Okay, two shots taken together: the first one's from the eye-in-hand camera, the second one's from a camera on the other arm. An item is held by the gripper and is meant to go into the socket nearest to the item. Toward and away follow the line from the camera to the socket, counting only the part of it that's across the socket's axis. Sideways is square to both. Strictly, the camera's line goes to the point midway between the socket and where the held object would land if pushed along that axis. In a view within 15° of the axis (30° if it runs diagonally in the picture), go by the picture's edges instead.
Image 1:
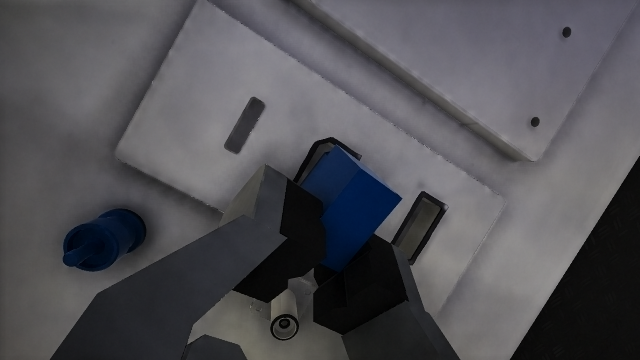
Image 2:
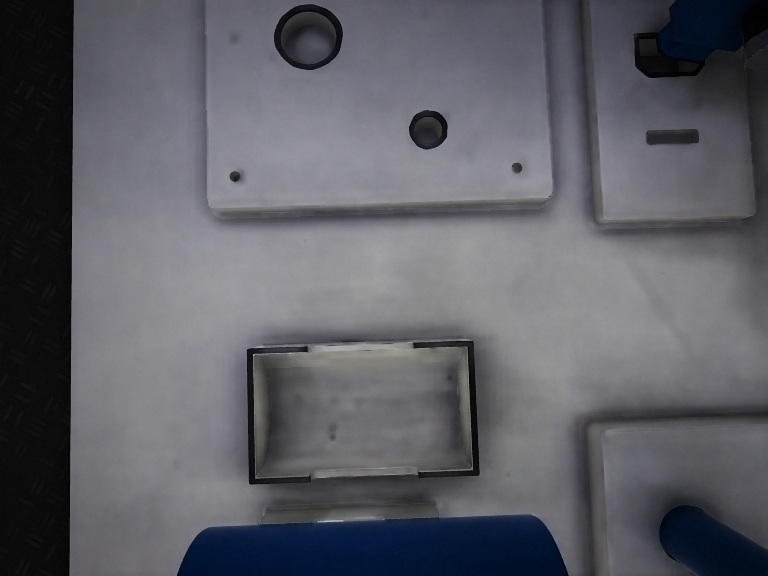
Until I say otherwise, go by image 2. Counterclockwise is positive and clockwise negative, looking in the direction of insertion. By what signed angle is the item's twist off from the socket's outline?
-4°
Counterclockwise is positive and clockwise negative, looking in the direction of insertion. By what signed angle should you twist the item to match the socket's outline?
+4°
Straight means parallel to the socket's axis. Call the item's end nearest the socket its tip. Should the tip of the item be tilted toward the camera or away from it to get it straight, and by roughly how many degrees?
Away from the camera, 14°
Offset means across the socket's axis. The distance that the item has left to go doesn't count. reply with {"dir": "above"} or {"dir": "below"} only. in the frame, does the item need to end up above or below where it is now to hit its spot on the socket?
{"dir": "above"}
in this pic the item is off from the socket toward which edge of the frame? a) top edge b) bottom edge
b
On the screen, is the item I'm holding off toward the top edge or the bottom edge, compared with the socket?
bottom
